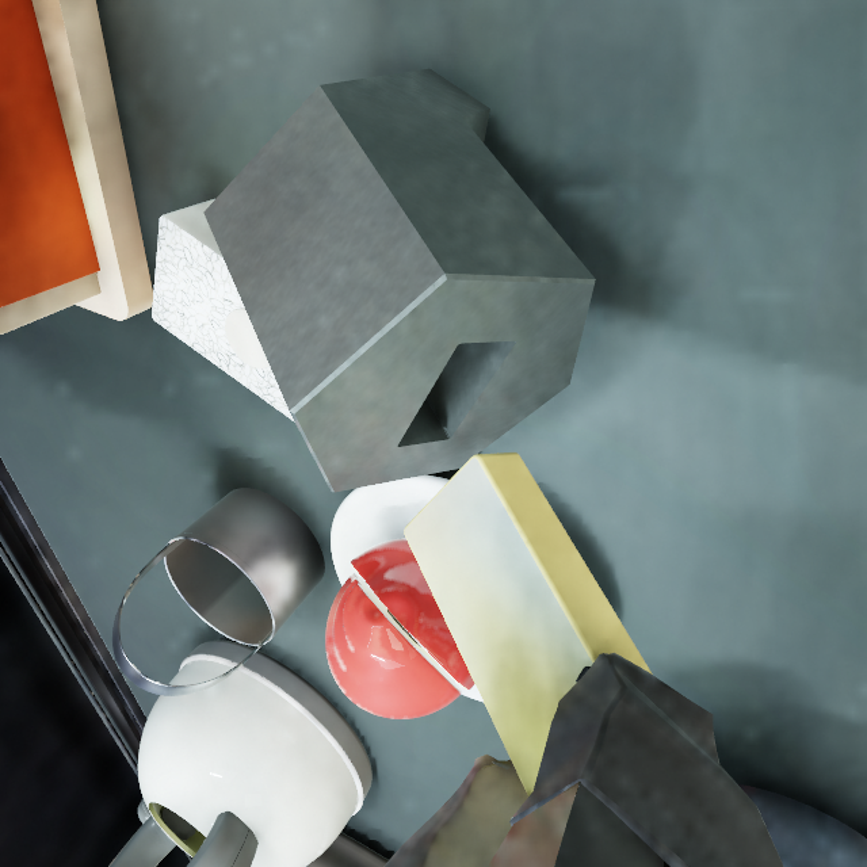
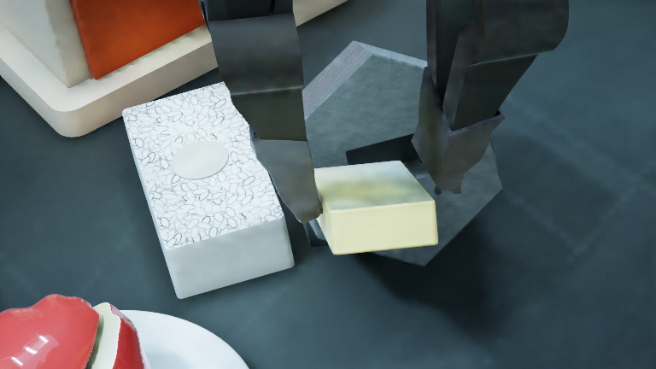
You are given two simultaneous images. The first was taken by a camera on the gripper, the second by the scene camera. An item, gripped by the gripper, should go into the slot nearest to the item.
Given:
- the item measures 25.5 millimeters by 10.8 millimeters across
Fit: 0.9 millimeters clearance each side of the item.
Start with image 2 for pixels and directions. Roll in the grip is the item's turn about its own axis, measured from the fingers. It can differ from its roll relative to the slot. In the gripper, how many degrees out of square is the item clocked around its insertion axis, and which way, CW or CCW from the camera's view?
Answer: 2° CW

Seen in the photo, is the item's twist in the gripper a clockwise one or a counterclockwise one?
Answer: It's a clockwise twist.

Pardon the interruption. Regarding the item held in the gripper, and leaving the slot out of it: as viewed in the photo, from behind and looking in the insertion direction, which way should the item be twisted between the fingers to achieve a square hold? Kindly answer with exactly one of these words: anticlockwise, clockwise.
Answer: anticlockwise

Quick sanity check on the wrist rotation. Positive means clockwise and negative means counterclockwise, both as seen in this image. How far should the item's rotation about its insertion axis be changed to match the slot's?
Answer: -9°

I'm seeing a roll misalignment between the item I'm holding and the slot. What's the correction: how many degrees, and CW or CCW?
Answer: 9° CCW

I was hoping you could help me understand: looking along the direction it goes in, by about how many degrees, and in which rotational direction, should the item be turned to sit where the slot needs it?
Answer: 9° counterclockwise

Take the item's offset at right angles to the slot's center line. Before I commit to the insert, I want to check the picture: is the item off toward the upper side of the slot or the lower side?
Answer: It's off toward the lower side in the picture.

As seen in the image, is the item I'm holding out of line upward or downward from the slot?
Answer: downward

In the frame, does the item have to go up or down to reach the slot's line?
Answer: It has to go up in the frame.

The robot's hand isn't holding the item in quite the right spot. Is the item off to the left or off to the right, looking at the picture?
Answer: It's off to the left.
